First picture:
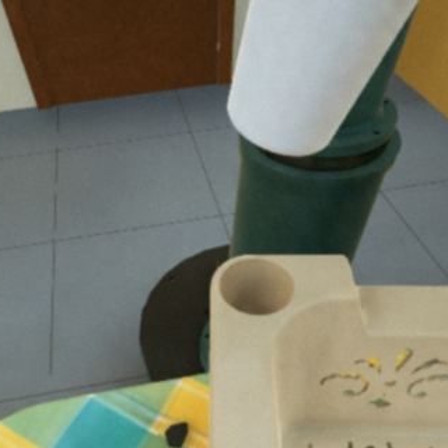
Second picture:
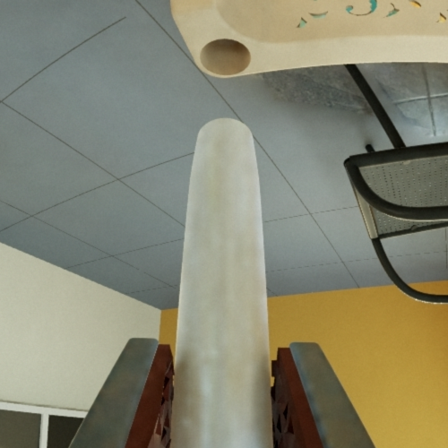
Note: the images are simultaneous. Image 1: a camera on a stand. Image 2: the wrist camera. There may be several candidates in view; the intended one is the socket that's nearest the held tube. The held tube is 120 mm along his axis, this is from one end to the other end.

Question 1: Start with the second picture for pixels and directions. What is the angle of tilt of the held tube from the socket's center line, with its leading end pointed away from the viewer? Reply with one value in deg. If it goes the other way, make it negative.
15
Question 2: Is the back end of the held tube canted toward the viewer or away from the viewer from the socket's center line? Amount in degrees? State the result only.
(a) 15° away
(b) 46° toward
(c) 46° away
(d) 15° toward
d
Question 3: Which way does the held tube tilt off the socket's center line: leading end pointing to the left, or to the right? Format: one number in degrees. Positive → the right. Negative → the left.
-1
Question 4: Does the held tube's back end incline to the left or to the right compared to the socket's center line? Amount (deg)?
right, 1°
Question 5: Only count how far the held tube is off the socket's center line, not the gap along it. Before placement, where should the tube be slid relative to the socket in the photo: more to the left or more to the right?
It should be slid more to the left.
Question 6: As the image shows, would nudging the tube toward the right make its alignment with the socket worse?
Yes
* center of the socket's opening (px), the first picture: [256, 285]
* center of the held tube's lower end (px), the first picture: [278, 120]
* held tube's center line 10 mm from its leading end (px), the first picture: [312, 39]
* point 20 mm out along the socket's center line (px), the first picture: [268, 208]
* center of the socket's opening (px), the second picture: [225, 57]
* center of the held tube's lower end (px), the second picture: [225, 139]
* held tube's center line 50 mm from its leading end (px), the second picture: [223, 290]
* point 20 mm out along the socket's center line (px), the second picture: [222, 99]
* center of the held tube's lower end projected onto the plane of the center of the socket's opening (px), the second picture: [230, 58]
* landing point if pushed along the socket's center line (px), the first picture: [253, 290]
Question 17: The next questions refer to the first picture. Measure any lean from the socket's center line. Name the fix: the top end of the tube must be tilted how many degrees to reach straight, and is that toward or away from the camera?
4 degrees away from the camera
